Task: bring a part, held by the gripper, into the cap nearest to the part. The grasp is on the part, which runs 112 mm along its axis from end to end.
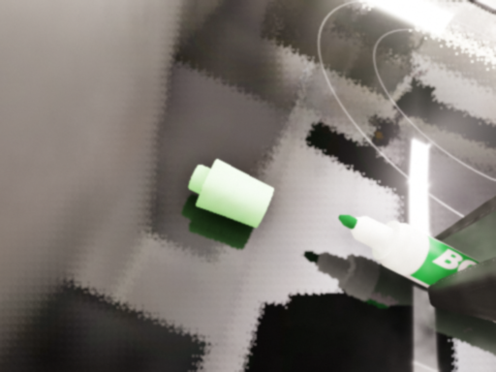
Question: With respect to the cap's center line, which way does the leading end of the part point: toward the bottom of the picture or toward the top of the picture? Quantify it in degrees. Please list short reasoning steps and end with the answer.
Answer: Leading end at (339, 216)
30 mm back along its center line: (411, 253)
If it were straight, that would be at (414, 250)
The difference has a component of 3.9 px toward the bottom of the picture
At about 2.76 px/mm, that's 3.9 / 2.76 = 1.4 mm
Its back end leans asin(1.4 / 30) = 3° that way, so its leading end points toward the top of the picture
Answer: up, 3 degrees
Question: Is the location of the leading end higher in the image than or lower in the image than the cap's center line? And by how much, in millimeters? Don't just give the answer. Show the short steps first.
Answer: Leading end at (339, 216), cap at (264, 208)
Gap along the axis ≈ 25.5 mm
Pushed straight in, it lands at (274, 187)
Its miss has a component of 22.6 px toward the top of the picture
Scale that way ≈ 2.79 px/mm
Offset = 22.6 / 2.79 = 8.1 mm
Answer: higher, 8.1 mm
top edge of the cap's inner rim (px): (273, 189)
